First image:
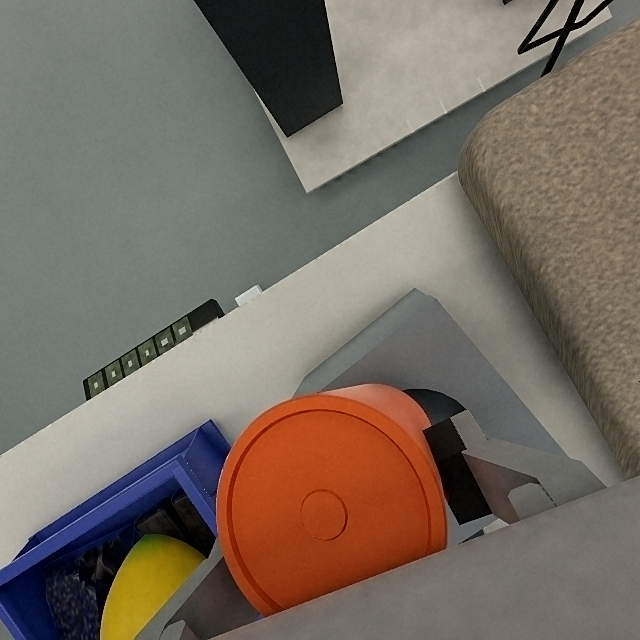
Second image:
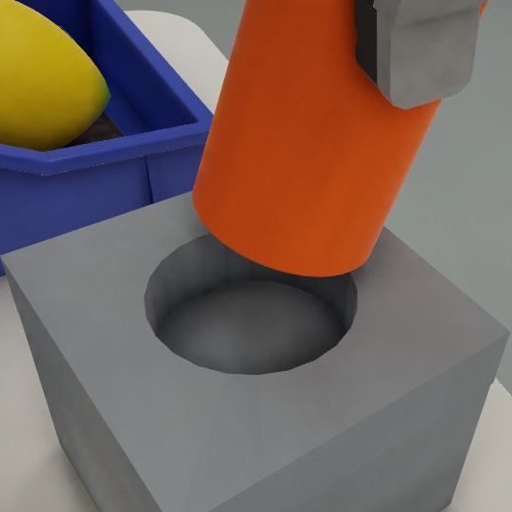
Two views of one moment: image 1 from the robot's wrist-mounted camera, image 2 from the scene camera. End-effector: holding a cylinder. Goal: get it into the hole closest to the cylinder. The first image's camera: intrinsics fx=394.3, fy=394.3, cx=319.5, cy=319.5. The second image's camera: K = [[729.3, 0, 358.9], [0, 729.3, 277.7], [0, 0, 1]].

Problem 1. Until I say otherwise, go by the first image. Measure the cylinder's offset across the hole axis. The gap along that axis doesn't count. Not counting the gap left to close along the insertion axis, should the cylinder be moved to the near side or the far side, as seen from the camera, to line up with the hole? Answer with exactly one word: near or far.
far
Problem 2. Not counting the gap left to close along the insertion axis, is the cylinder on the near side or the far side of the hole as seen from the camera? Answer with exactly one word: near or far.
near
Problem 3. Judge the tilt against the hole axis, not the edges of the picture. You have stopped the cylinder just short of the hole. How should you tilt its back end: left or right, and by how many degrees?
Right, 5°
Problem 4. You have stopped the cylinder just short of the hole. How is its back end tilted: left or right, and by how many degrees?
Left, 5°
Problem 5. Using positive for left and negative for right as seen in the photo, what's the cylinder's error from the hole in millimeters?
+18 mm
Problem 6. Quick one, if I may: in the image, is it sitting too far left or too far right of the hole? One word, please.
left
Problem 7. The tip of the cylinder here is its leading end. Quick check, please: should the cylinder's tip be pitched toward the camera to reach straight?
Yes
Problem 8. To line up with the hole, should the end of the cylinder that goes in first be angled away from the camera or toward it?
toward
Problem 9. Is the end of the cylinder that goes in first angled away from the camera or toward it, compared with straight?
away
